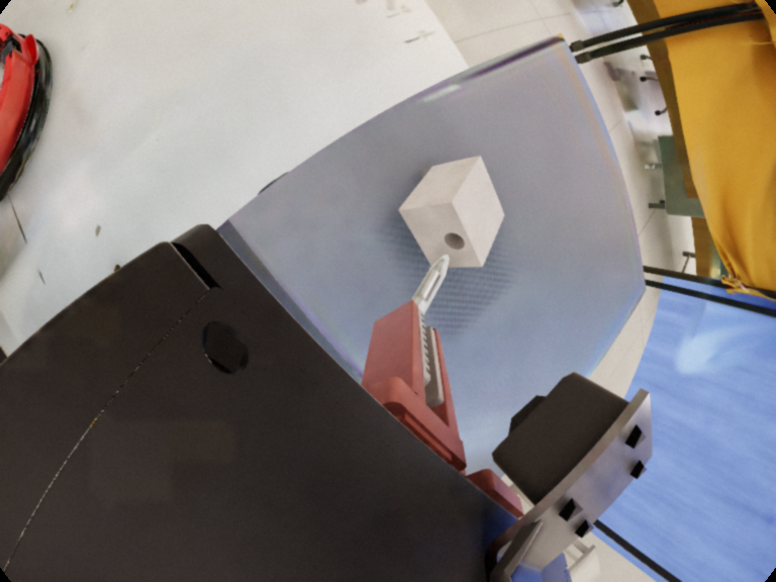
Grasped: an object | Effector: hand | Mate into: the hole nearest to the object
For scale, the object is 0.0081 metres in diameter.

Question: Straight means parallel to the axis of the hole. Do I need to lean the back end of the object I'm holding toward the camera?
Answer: No.
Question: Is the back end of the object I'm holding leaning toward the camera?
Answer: Yes.
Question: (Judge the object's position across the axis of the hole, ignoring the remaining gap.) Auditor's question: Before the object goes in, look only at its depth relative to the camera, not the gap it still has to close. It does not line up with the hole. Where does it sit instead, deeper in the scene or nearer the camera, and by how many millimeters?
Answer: Deeper in the scene, 5.6 mm
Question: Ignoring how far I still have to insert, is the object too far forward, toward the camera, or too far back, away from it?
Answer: It's too far back.
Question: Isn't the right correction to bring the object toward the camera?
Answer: Yes
